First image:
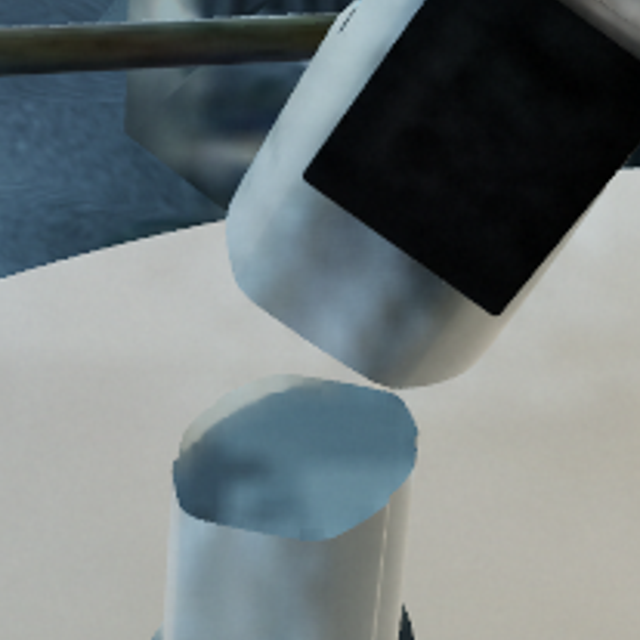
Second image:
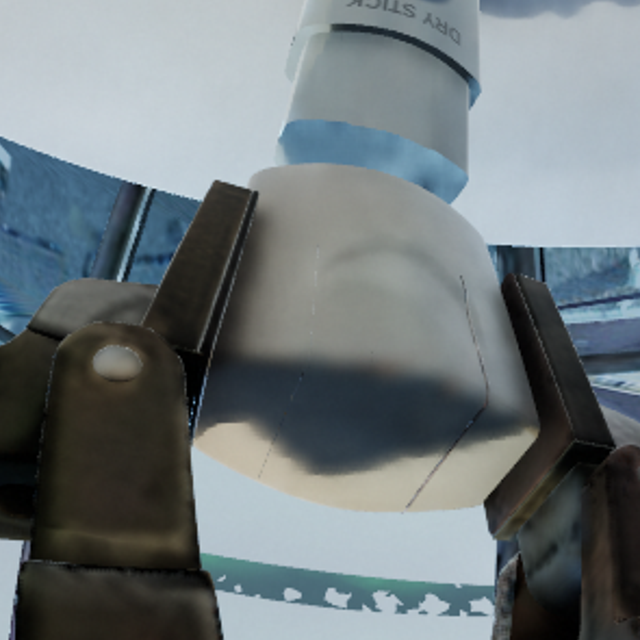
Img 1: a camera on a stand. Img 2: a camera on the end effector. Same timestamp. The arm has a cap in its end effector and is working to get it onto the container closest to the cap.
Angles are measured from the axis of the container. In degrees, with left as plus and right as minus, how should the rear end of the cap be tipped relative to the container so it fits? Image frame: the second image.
+4.2°

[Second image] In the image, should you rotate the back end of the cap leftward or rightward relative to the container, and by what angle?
Leftward, 4.2°

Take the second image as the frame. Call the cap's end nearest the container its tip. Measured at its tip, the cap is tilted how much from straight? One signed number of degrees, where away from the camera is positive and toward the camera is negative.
+25.7°

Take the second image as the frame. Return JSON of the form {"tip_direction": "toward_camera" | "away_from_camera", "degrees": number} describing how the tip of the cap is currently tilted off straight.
{"tip_direction": "away_from_camera", "degrees": 25.7}

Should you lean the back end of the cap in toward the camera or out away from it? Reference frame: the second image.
away

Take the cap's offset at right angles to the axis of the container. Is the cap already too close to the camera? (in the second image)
Yes

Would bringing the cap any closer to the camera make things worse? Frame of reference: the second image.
Yes
